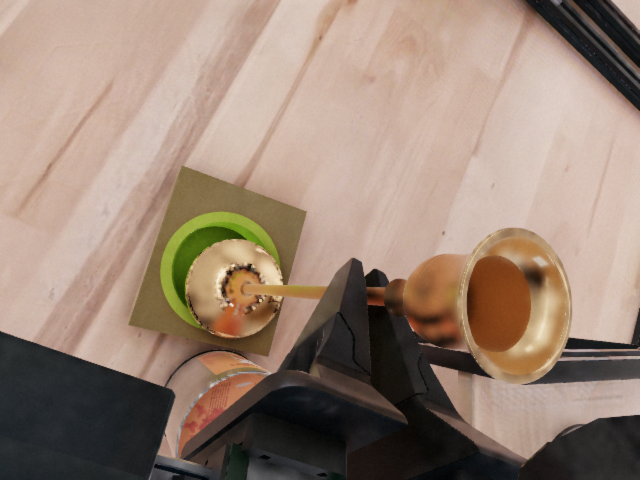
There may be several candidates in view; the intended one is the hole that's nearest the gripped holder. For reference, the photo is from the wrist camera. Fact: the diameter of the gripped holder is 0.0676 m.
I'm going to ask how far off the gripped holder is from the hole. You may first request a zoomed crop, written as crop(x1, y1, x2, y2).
crop(70, 60, 460, 450)
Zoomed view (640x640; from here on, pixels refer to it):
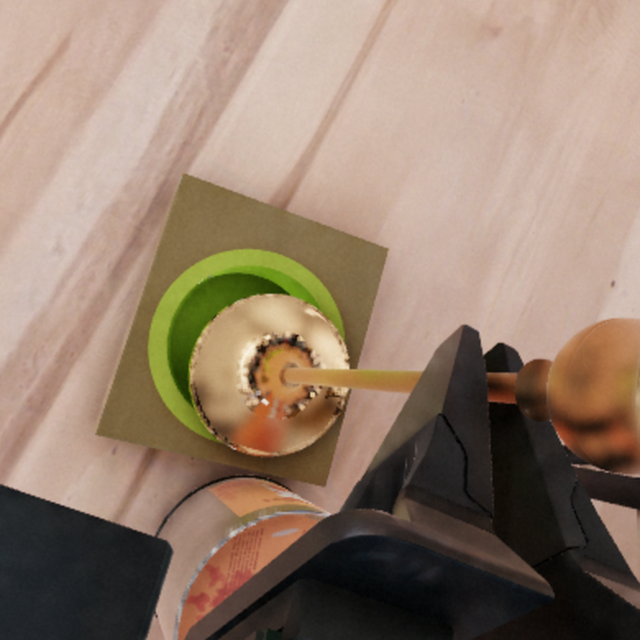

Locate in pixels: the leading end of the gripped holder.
(271, 374)

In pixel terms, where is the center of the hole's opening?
(252, 346)

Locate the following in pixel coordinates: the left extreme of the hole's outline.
(166, 345)

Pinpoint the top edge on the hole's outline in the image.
(253, 265)

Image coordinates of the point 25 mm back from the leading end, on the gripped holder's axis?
(287, 375)

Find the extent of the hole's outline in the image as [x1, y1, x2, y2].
[166, 265, 330, 429]

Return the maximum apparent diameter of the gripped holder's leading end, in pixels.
162

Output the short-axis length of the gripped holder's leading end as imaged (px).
157

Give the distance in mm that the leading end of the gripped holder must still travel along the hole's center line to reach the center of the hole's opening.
Unclear when looking along the axis: about 0 to 19 mm. A side view would help.

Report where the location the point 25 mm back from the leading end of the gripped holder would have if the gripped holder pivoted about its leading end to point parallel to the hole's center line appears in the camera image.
(286, 374)

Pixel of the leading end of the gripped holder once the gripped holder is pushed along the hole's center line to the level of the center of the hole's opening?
(270, 374)

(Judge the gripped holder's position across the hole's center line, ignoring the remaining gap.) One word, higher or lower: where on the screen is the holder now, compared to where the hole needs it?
lower

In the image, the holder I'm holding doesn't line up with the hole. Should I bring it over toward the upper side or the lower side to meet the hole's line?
upper

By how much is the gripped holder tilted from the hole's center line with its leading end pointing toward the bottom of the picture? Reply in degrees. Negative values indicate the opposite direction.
-1

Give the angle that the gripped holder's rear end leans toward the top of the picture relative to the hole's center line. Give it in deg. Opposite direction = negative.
-1

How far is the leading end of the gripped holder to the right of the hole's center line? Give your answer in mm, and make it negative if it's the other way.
7.9

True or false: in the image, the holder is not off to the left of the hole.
True
